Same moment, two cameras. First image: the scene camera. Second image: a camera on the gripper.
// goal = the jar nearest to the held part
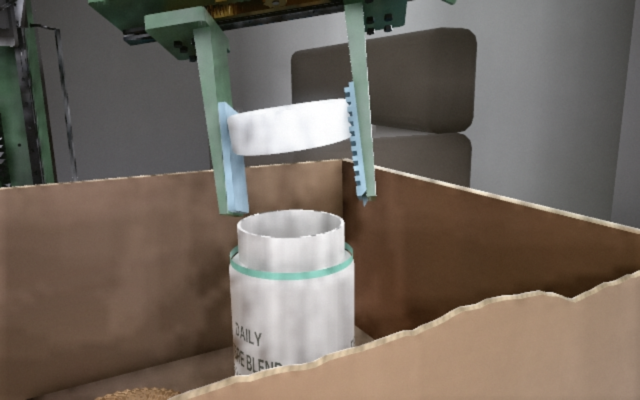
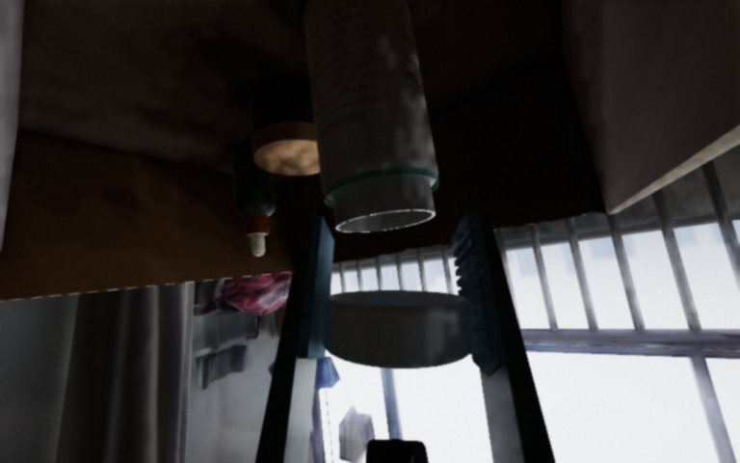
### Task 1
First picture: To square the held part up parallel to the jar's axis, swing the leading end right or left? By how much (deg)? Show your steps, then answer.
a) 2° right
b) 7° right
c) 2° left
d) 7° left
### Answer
Leading end at (293, 144)
10 mm back along its center line: (289, 120)
If it were straight, that would be at (292, 120)
The difference has a component of 3.1 px left
At about 2.4 px/mm, that's 3.1 / 2.4 = 1.3 mm
Its back end leans asin(1.3 / 10) = 7° that way, so its leading end points right
Answer: d

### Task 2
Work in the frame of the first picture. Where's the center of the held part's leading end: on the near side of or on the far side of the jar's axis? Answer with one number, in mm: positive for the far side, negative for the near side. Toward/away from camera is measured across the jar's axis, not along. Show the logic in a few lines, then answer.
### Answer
The first picture: leading end at (293, 144), jar at (291, 222)
The second picture: leading end at (395, 296), jar at (385, 222)
Let g be the gap along the axis, d the offset away from the first picture's camera, and s the offset to the right in the first picture
s ≈ 1.8 mm
In the first picture it looks 32.8 mm out along the axis: 0.96 g + 0.26 d = 32.8
In the second picture it looks 26.2 mm out along the axis: 0.98 g - 0.17 d - 0.02 s = 26.2
Solving: g = 29.7 mm, d = 16.6 mm
Answer: +16.6

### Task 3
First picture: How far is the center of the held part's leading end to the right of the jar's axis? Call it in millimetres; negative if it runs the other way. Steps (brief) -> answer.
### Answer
Leading end at (293, 144), jar at (291, 222)
Gap along the axis ≈ 29.5 mm
Pushed straight on, it lands at (294, 212)
Its miss has a component of 4.2 px right
Scale that way ≈ 2.4 px/mm
Offset = 4.2 / 2.4 = 1.8 mm
Answer: +1.8

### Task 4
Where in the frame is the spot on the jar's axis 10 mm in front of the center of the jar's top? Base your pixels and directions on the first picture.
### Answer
(290, 198)

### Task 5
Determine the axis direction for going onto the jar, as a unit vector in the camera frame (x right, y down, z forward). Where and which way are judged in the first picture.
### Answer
[0.01, 0.97, 0.22]

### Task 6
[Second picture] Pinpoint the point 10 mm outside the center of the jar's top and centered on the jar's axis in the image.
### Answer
(388, 245)

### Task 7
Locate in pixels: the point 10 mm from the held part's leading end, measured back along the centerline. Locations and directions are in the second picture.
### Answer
(395, 325)

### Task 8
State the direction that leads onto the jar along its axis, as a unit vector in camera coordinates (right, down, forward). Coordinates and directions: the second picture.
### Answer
[-0.13, -0.98, 0.15]

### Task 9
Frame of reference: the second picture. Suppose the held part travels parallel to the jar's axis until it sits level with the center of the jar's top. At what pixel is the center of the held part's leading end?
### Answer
(383, 215)
